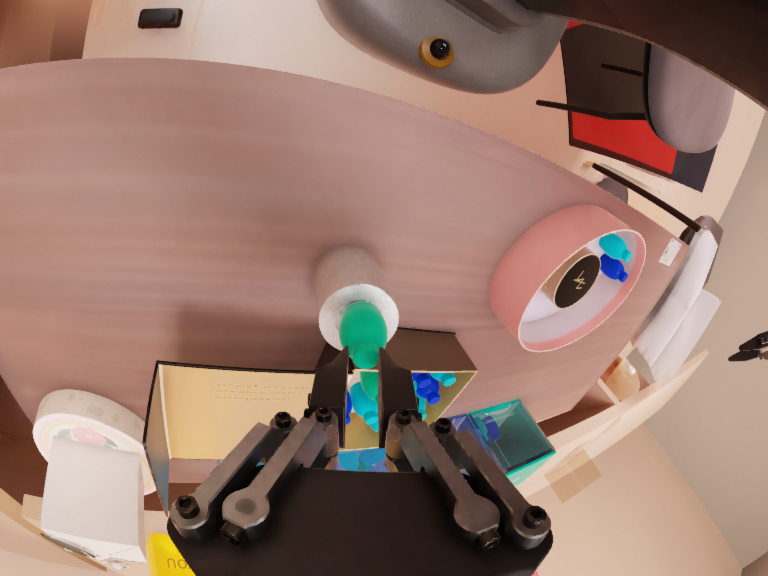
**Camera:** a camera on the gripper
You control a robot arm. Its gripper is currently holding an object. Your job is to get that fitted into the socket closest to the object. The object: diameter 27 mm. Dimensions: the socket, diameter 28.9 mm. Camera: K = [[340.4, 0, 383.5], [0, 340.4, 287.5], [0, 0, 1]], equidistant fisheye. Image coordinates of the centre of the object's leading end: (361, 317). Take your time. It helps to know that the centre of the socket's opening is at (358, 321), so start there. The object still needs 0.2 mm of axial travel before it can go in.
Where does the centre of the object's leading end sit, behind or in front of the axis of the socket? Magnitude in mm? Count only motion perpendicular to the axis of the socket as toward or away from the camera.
In front, 3 mm
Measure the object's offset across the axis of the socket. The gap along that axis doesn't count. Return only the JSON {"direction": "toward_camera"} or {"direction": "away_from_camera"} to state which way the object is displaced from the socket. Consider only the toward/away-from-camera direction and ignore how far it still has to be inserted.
{"direction": "toward_camera"}
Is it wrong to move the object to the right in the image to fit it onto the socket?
Yes
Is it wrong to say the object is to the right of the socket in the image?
No
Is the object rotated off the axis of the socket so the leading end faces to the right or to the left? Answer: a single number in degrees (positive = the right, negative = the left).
1.0
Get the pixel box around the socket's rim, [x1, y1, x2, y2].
[334, 300, 382, 341]
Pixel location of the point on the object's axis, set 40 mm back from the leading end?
(366, 358)
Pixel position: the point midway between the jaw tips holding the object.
(365, 349)
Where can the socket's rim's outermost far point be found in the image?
(361, 341)
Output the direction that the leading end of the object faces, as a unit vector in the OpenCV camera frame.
[-0.11, -0.44, 0.89]
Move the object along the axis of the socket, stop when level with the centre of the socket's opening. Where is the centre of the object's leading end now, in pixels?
(361, 316)
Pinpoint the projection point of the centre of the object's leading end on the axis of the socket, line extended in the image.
(358, 321)
